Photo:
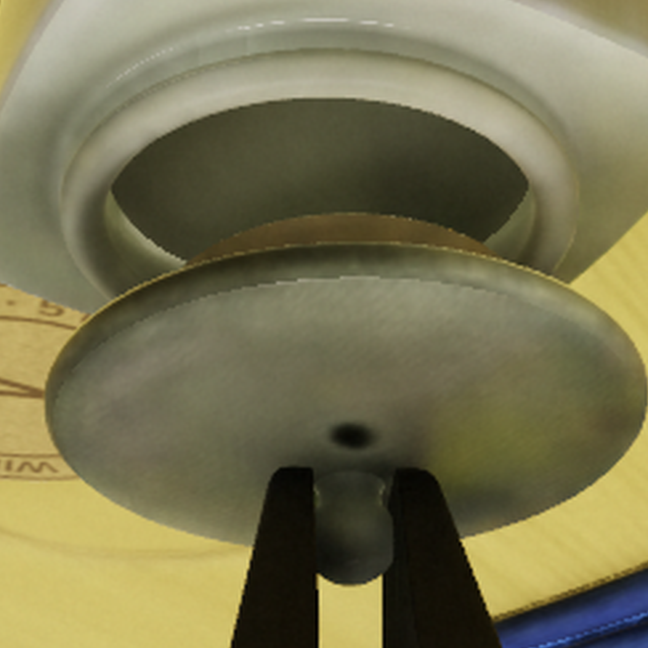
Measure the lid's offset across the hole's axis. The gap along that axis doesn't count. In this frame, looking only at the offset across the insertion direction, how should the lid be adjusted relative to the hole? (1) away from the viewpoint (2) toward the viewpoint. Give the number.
2
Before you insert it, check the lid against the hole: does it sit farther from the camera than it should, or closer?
Farther
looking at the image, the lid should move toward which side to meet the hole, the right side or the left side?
the left side
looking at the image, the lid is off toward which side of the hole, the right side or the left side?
the right side
